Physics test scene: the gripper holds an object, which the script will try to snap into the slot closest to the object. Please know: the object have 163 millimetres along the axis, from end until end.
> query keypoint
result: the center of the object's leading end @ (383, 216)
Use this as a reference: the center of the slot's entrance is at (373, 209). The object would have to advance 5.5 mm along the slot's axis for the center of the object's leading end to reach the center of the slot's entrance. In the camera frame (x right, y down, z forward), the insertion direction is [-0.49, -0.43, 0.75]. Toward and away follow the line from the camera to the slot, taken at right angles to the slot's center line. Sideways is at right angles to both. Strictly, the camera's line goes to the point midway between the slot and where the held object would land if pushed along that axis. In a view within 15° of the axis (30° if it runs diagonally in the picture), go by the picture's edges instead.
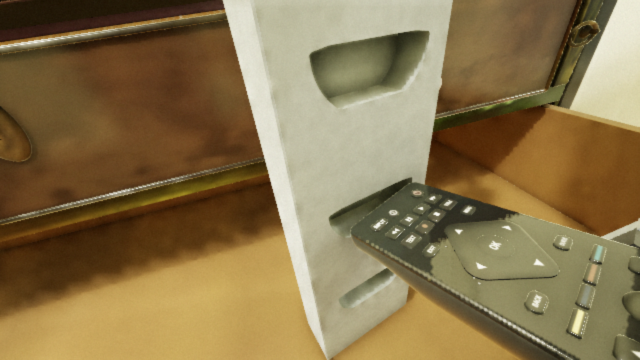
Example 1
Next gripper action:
Tilt the object's rear end 13° down in the image, pivoting on its leading end. Move the object 3.1 mm toward the camera. Then guide it straight in.

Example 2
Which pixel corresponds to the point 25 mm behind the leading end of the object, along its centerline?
(427, 236)

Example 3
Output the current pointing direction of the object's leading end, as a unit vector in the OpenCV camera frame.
[-0.64, -0.27, 0.72]

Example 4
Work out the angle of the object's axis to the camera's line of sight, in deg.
60

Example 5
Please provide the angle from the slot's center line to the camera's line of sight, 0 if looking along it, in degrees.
55

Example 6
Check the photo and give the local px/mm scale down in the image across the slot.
1.8

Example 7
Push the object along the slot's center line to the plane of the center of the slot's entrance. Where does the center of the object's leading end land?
(376, 211)

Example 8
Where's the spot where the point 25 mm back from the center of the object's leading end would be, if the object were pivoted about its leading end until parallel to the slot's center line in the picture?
(420, 246)
